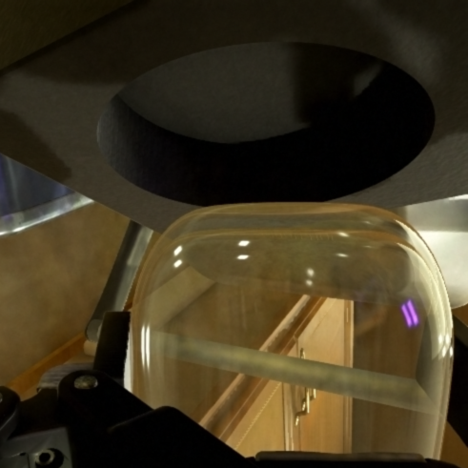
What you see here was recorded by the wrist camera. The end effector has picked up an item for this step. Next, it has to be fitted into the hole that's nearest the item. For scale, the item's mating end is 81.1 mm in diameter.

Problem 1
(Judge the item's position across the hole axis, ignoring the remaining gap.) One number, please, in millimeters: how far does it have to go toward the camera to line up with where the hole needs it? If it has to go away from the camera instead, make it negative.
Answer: +6.4 mm
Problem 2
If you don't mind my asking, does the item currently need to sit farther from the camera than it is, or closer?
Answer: closer
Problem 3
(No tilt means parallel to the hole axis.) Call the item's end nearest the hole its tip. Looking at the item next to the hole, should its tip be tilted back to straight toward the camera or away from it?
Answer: Its tip should be tilted back away from the camera.
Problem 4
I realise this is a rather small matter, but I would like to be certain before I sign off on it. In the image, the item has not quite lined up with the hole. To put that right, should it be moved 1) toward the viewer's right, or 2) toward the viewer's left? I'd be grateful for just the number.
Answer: 2
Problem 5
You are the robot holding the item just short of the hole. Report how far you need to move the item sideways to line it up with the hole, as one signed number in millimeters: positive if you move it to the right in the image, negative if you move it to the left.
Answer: -7.3 mm
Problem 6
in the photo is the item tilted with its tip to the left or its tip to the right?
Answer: right
